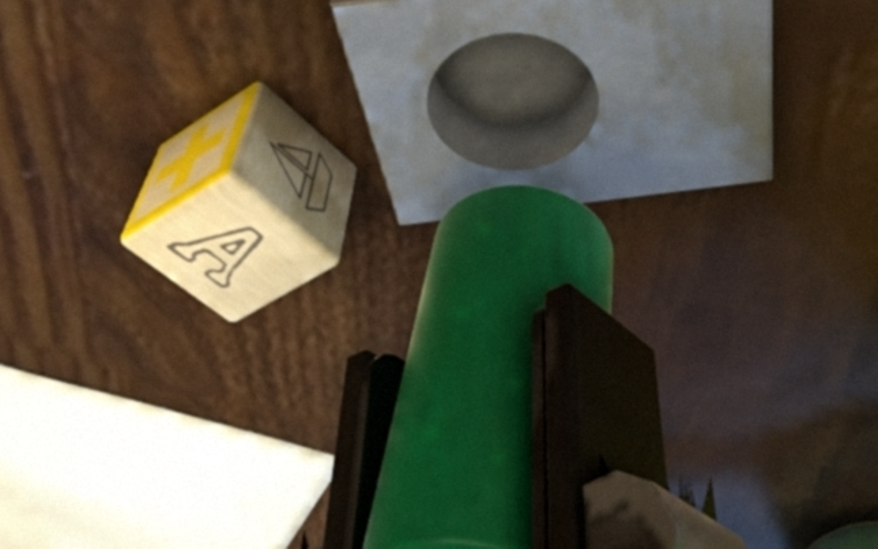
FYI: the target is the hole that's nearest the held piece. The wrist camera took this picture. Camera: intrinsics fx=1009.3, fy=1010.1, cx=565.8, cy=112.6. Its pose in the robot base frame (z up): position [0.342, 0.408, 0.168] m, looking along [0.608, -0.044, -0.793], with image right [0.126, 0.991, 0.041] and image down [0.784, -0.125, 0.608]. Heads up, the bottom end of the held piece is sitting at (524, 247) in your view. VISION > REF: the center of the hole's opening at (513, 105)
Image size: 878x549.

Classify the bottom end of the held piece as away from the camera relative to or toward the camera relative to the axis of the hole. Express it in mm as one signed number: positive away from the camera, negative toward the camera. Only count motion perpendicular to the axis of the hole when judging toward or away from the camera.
11
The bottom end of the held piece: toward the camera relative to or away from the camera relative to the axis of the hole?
away
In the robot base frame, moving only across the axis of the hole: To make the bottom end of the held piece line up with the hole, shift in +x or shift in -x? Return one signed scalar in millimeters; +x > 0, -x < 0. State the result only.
-11
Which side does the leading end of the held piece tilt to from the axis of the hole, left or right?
right
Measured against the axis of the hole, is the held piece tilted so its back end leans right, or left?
left
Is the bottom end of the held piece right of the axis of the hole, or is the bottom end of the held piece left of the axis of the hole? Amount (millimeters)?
right, 2 mm
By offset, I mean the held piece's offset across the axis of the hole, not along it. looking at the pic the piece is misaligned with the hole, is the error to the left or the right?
to the right
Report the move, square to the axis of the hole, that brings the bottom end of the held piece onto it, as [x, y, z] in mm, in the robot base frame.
[-10.7, -0.1, 0.0]
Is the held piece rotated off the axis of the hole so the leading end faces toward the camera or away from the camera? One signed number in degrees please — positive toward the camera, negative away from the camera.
1
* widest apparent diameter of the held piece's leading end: 178 px
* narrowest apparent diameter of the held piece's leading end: 124 px
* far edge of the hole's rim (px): (513, 170)
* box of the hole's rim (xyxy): [426, 33, 598, 170]
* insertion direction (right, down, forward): [-0.04, -0.61, 0.79]
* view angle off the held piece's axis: 46°
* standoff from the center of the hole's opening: 25 mm
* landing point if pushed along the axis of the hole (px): (523, 151)
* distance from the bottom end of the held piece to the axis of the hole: 11 mm
